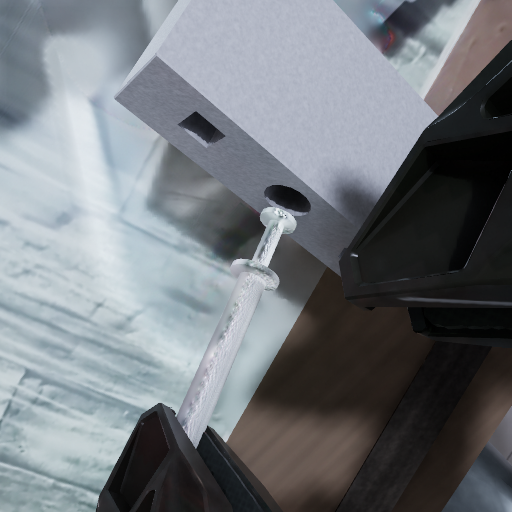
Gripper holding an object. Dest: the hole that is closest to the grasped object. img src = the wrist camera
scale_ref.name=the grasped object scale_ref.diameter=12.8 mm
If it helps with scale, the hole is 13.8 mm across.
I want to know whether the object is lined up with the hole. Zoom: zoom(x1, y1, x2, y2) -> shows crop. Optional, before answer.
zoom(140, 120, 400, 380)
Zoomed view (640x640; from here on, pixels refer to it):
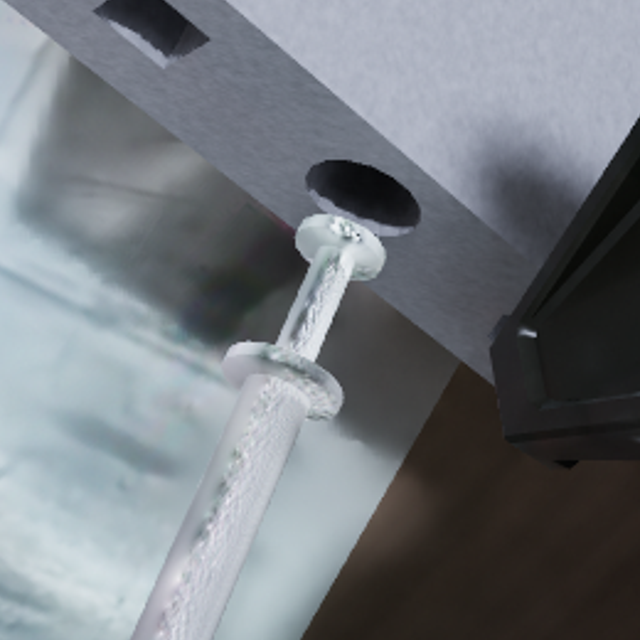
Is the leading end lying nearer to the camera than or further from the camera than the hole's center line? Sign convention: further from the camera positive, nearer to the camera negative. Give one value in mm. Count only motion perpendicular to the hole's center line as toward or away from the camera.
-3.9
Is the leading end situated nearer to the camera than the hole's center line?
Yes
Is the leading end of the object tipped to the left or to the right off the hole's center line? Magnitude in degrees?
0°
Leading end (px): (342,242)
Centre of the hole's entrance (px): (362,199)
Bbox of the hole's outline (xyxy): [305, 160, 420, 235]
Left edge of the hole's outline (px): (305,174)
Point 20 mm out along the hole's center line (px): (298,345)
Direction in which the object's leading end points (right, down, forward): [0.36, -0.83, 0.43]
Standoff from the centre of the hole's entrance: 8.4 mm
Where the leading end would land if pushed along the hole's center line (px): (369,181)
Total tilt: 1°
